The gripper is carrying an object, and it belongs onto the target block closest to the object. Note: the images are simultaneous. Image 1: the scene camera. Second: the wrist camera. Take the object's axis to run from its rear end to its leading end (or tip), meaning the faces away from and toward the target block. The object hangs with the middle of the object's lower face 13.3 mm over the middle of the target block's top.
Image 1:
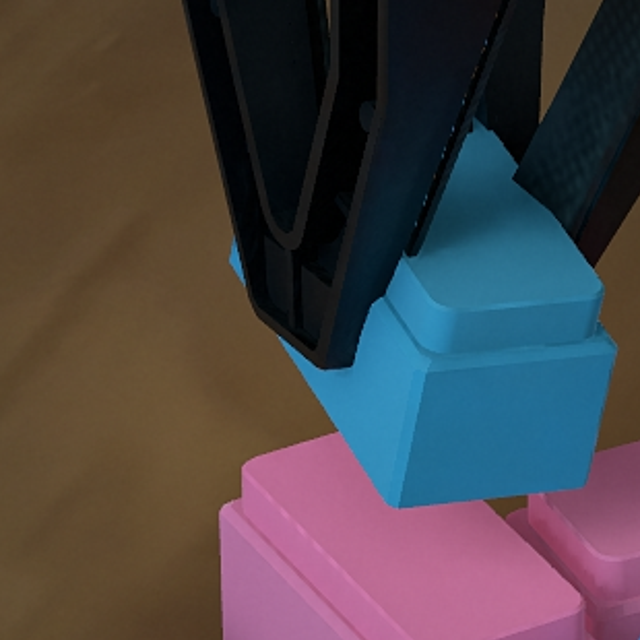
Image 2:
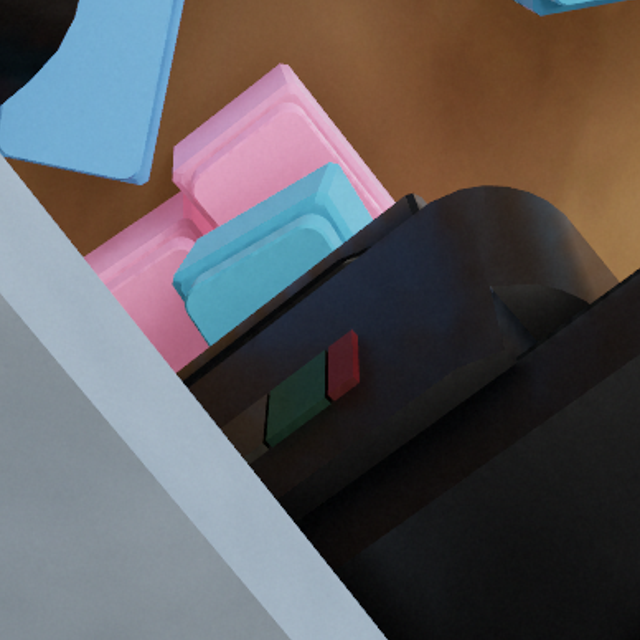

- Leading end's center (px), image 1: [404, 372]
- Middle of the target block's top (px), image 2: [330, 257]
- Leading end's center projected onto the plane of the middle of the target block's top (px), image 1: [406, 493]
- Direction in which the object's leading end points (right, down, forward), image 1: [-0.17, 0.81, 0.55]
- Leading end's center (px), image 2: [352, 339]
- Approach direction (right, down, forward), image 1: [0.00, 0.85, 0.53]
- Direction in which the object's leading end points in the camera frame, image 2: [0.01, -0.33, 0.94]
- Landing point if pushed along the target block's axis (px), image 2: [341, 304]
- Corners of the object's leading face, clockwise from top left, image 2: [192, 241], [335, 157], [504, 432], [367, 505]
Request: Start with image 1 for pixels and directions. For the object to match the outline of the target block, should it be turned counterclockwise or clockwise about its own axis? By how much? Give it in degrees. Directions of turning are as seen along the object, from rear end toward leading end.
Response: Counterclockwise, 6°
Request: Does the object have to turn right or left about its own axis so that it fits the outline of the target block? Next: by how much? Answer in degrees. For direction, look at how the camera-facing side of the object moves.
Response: Right, 6°
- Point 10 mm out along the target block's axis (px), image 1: [410, 440]
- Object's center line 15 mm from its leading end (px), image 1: [432, 237]
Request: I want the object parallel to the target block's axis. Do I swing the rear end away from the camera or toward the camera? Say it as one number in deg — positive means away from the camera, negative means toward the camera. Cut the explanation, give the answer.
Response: 2
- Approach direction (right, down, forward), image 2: [-0.17, -0.34, 0.92]
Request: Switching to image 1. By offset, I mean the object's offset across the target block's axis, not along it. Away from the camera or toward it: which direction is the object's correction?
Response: Toward the camera.
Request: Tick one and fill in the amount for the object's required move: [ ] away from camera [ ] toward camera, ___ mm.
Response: Toward camera, 6.6 mm
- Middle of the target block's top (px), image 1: [410, 532]
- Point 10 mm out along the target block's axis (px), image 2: [338, 281]
